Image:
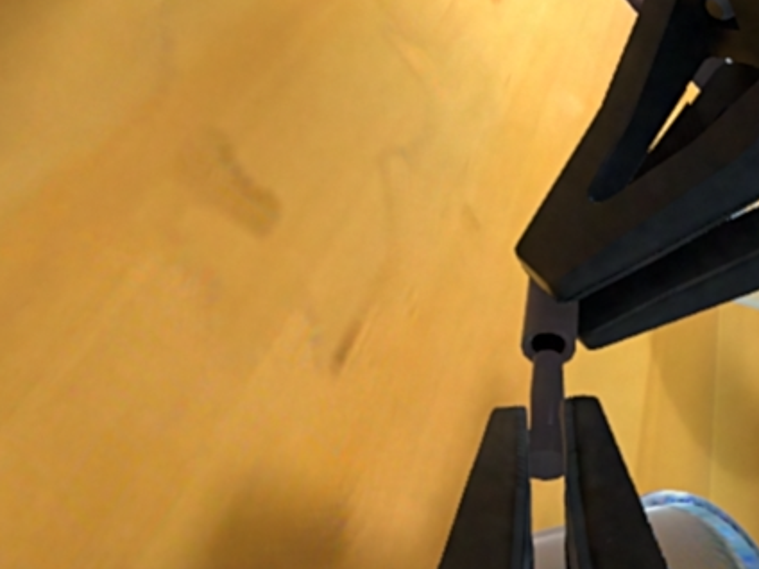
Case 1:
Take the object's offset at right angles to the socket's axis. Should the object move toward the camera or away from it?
toward
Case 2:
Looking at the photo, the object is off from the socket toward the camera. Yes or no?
No
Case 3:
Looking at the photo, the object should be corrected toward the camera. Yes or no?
Yes
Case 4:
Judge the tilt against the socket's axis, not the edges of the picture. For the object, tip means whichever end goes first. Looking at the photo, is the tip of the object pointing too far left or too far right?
It's pointing too far left.
